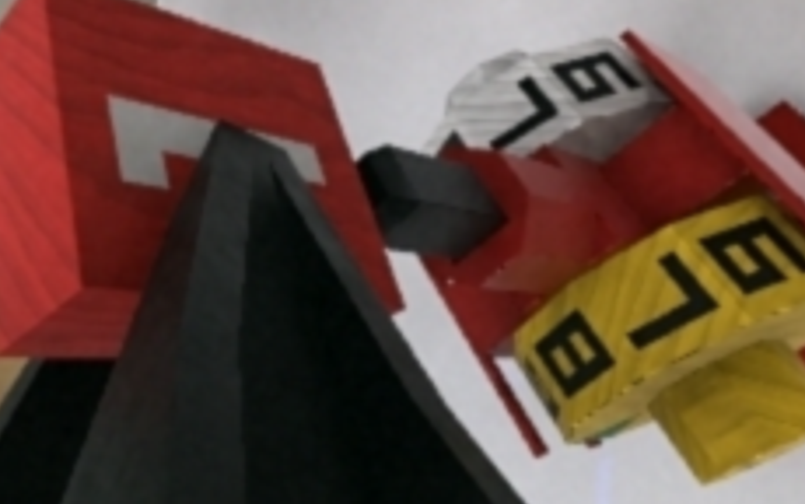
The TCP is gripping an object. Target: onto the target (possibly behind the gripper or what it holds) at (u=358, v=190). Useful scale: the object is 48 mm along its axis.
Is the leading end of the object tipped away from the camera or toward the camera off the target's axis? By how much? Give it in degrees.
away, 1 degree
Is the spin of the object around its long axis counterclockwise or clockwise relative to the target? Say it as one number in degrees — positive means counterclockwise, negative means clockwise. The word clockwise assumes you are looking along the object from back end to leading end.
-6
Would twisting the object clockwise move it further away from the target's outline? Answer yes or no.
Yes
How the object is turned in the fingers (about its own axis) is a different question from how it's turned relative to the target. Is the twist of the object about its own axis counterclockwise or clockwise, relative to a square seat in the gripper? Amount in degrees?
clockwise, 1 degree
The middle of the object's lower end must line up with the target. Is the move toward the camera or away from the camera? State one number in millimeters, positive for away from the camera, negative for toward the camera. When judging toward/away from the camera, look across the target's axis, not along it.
-2
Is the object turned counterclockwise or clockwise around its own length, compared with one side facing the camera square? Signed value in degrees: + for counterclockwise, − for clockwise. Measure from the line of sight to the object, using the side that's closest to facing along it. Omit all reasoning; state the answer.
35
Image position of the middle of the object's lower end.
(313, 205)
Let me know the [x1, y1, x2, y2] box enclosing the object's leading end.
[242, 63, 408, 358]
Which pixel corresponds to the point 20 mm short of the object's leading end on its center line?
(211, 186)
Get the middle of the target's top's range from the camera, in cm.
11.7 cm
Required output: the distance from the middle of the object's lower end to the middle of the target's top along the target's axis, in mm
7 mm
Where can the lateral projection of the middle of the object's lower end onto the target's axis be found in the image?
(326, 184)
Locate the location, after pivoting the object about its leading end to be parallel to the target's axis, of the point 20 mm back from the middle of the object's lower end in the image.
(210, 187)
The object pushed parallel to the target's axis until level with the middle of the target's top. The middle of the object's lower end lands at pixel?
(345, 210)
